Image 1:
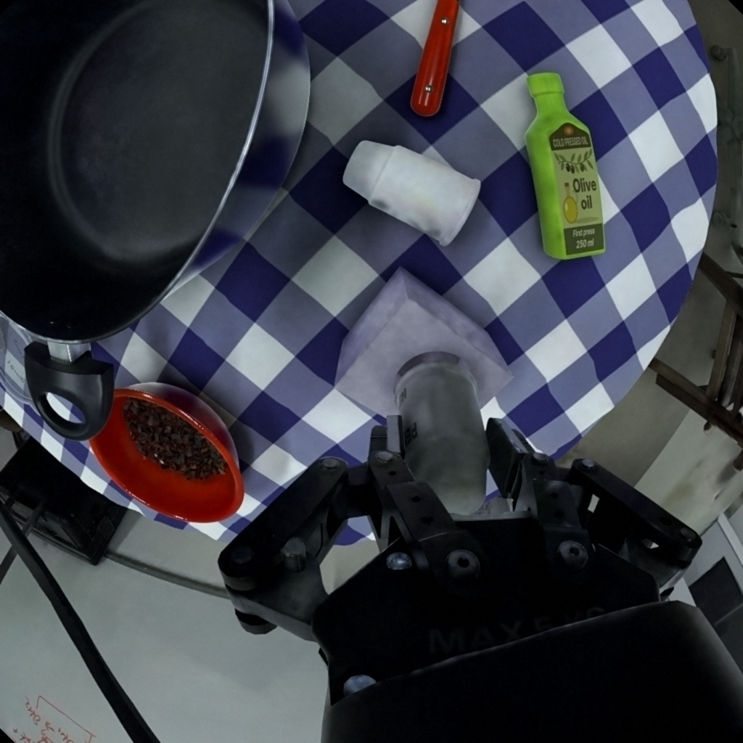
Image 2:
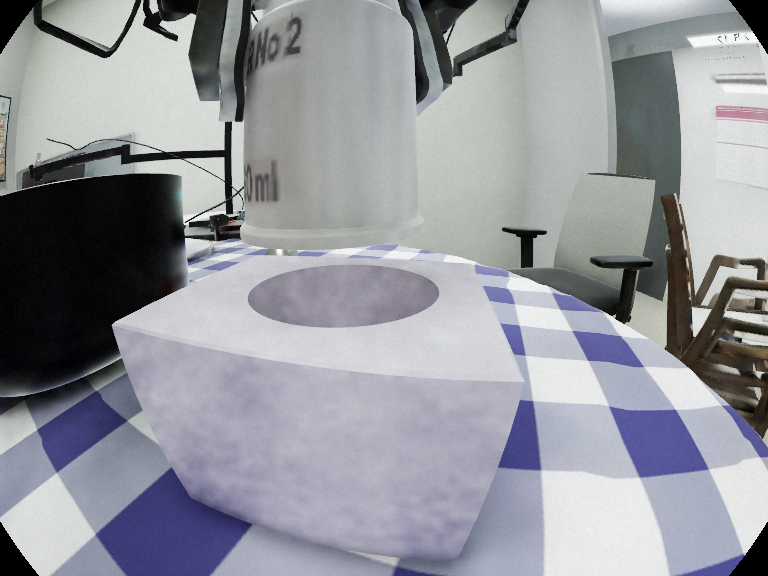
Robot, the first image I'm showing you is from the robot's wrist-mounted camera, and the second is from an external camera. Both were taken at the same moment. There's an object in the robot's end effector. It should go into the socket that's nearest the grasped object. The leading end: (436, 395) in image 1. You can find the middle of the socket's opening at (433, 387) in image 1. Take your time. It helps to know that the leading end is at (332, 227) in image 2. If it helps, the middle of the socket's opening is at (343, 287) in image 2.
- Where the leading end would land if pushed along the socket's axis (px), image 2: (334, 283)
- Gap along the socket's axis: 14.5 mm
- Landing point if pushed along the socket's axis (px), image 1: (432, 381)
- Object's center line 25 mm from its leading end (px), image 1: (441, 427)
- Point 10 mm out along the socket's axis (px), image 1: (436, 397)
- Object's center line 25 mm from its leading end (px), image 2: (330, 128)
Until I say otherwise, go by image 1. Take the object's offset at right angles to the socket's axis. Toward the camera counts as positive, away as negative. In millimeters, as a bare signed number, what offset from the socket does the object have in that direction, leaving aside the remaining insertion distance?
4.4
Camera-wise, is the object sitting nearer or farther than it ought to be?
nearer
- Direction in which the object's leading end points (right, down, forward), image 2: [0.00, 0.93, 0.37]
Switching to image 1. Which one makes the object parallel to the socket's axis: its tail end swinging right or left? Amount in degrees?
3° right
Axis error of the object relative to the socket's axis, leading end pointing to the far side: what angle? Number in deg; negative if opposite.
-2
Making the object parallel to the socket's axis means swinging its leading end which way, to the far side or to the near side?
Far side
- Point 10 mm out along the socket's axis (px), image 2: (342, 247)
